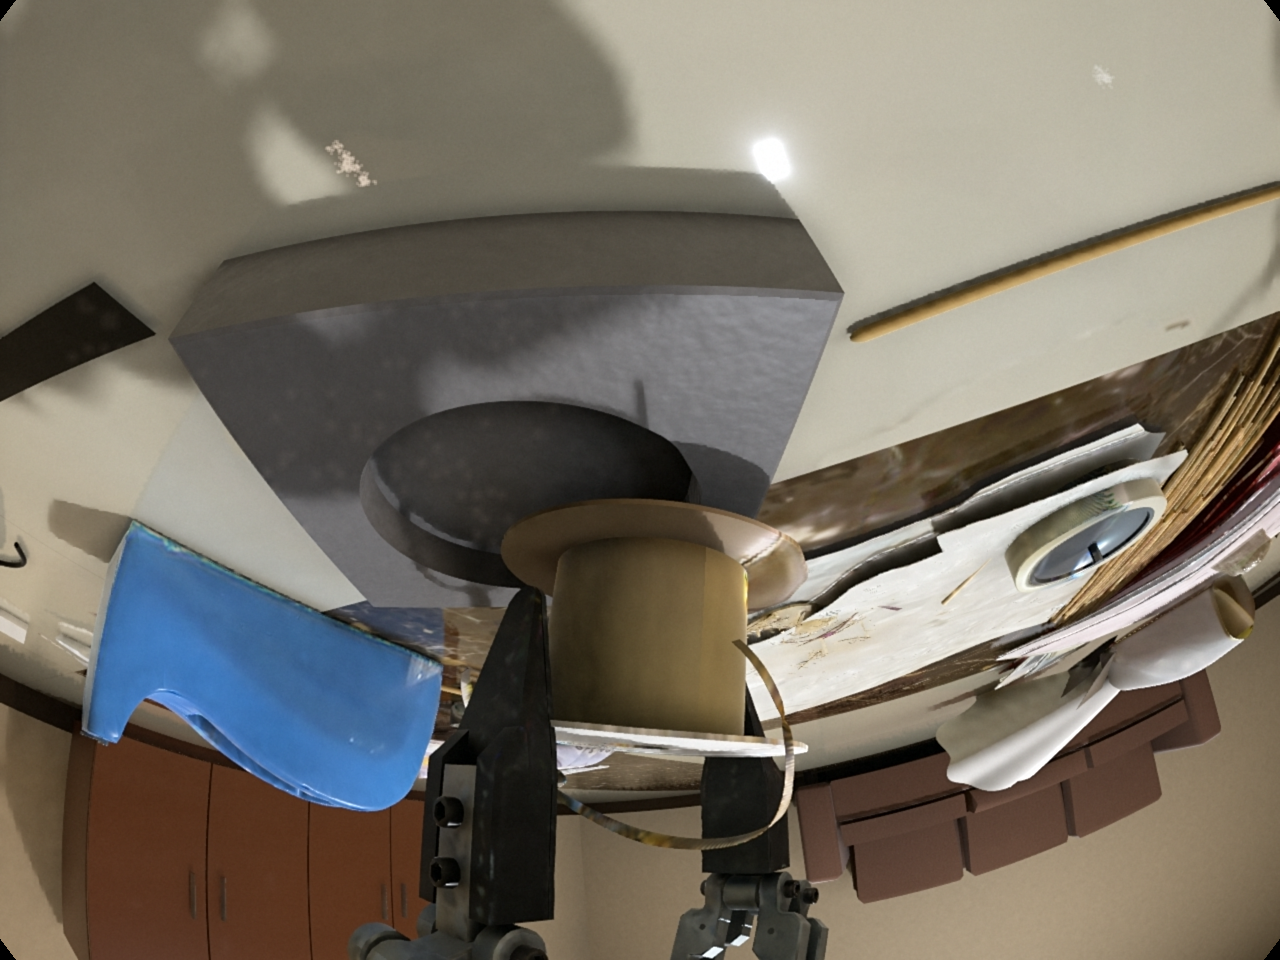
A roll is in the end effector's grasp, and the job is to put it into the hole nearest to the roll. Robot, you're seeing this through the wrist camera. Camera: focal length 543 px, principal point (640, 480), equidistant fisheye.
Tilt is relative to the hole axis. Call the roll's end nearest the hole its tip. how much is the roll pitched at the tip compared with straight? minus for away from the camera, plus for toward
+5°
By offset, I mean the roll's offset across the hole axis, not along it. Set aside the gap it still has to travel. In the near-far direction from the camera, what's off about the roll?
It's too far from the camera.
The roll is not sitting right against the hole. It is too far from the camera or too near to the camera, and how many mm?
Too far from the camera, by 14 mm.
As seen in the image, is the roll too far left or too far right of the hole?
Too far right
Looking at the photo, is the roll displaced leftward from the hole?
No
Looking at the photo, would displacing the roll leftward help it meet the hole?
Yes
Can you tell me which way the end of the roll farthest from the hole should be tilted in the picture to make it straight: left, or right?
Right
